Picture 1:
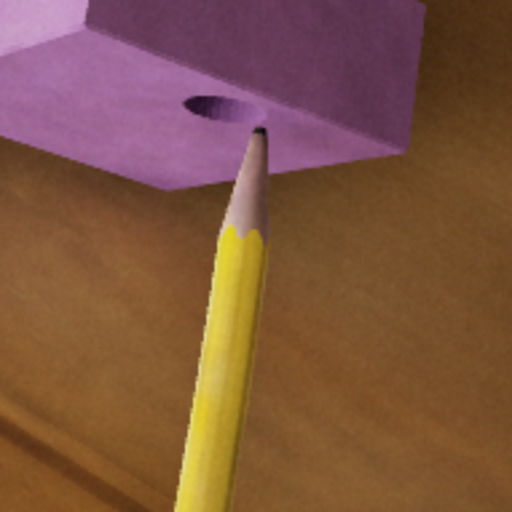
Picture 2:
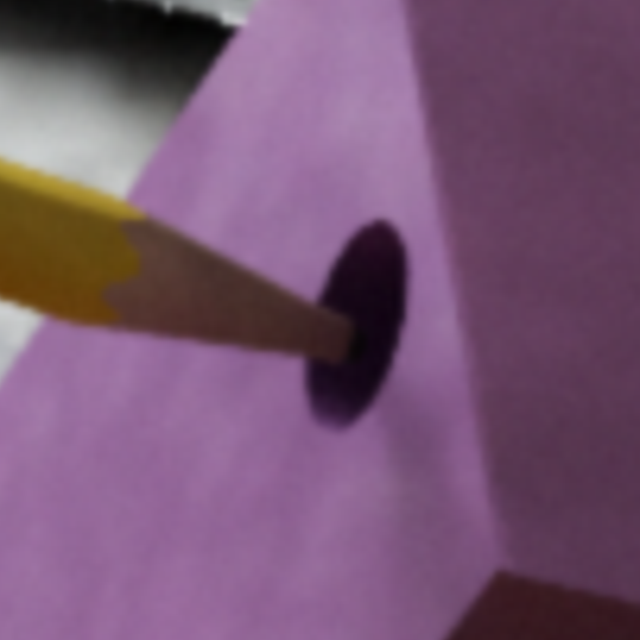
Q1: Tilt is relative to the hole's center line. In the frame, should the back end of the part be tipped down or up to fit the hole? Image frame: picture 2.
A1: down
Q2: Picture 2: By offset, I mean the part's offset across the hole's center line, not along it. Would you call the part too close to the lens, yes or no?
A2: Yes
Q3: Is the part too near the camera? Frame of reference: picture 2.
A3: Yes
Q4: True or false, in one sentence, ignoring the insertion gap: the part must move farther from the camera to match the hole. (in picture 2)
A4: True, it must move farther from the camera.
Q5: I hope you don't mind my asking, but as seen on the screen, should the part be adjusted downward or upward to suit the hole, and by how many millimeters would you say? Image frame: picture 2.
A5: Upward, 1.1 mm
